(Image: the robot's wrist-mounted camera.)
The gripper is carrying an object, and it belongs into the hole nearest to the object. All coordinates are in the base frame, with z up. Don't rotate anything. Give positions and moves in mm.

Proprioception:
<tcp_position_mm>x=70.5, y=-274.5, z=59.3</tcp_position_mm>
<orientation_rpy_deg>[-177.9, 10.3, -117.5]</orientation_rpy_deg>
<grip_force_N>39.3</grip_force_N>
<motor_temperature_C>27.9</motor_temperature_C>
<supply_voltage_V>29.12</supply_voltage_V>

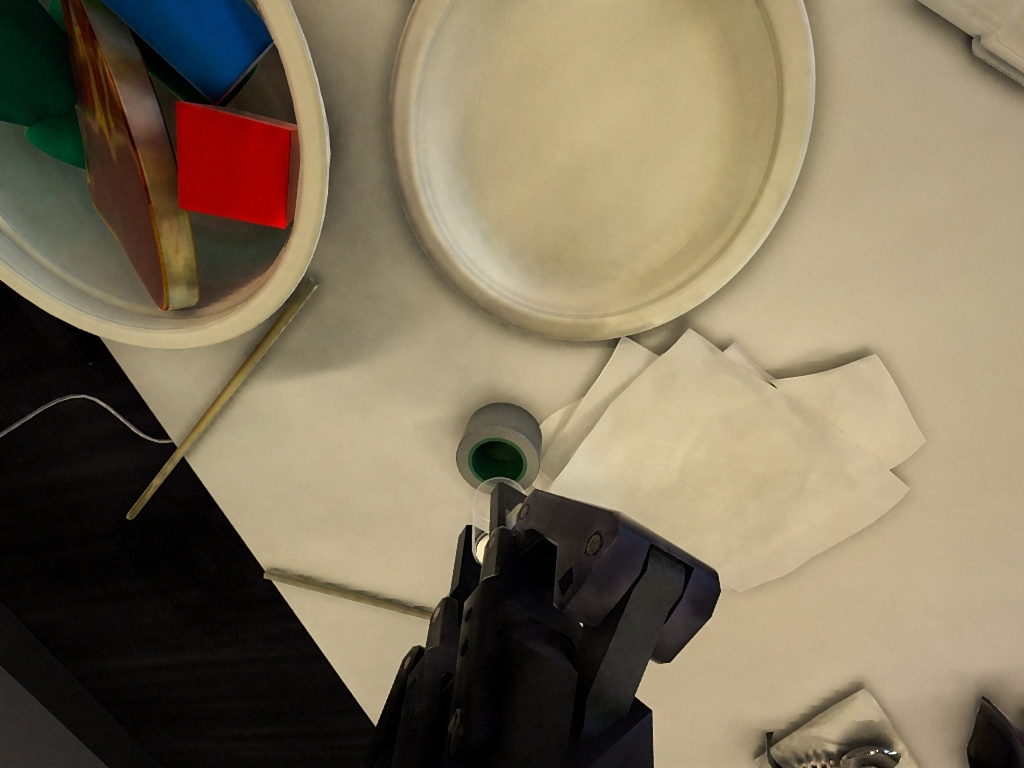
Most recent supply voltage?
29.12 V
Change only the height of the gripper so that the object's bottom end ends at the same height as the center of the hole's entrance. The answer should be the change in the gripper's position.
x=0.0, y=0.0, z=-21.6
